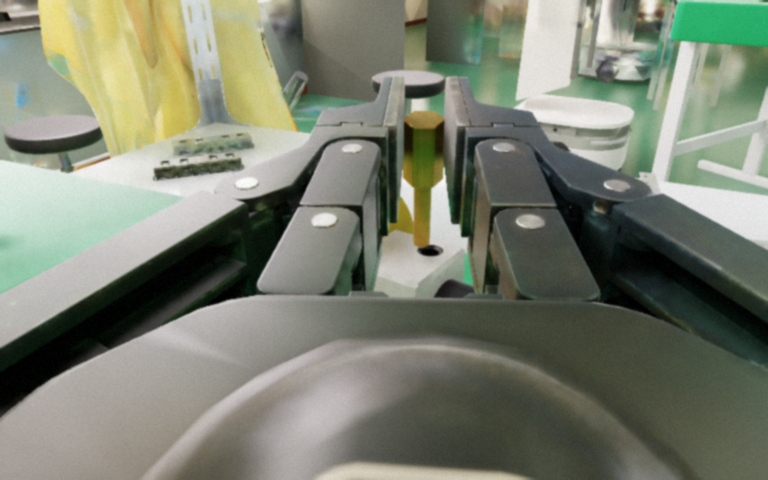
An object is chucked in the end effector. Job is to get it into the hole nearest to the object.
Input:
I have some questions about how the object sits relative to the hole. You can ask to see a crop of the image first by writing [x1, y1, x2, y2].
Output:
[350, 130, 510, 290]
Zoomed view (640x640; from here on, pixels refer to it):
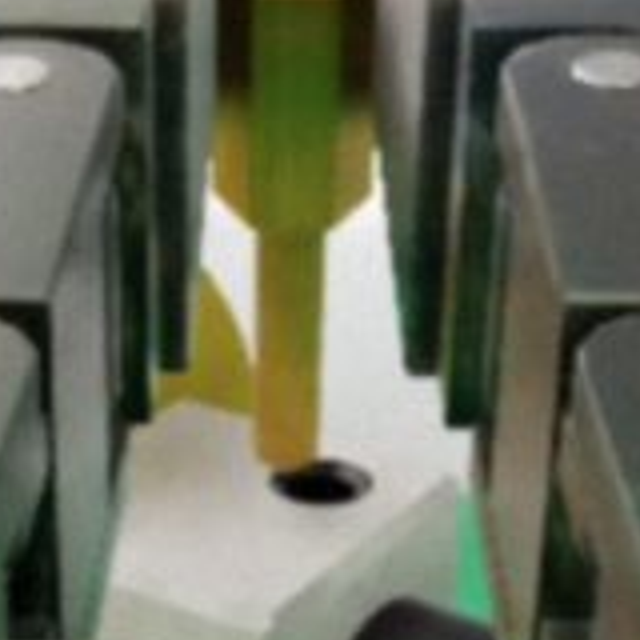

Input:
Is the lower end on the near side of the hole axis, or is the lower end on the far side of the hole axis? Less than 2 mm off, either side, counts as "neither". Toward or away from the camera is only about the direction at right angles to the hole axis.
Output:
near side

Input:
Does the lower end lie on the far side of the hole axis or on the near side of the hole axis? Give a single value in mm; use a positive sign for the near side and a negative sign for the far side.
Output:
2.7

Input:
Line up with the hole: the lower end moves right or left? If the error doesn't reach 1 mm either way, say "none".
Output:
right

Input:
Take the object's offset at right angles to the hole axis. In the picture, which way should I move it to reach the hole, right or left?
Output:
right

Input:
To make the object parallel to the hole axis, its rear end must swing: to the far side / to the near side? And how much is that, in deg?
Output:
far side, 11°

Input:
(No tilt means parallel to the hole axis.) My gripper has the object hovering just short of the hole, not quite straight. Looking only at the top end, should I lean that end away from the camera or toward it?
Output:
Away from the camera.
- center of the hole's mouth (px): (320, 481)
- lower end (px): (285, 457)
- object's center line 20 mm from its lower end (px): (290, 231)
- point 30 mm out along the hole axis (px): (330, 107)
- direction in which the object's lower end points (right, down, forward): [0.02, 0.80, 0.60]
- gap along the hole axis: 3.4 mm
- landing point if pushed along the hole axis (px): (284, 497)
